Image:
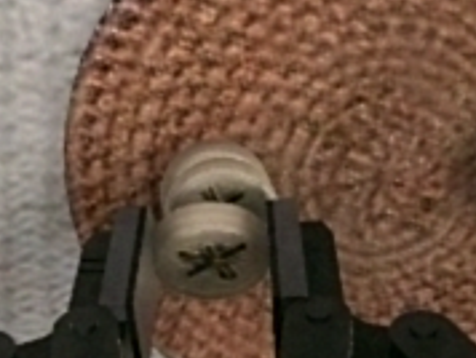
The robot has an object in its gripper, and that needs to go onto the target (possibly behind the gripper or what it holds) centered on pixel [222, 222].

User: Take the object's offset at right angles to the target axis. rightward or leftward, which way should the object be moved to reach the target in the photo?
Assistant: rightward
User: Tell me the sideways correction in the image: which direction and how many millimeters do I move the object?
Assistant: Right, 3.0 mm
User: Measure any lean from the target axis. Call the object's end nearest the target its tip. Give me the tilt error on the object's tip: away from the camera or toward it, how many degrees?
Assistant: Toward the camera, 21°
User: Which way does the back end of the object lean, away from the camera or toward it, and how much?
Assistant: Away from the camera, 21 degrees.
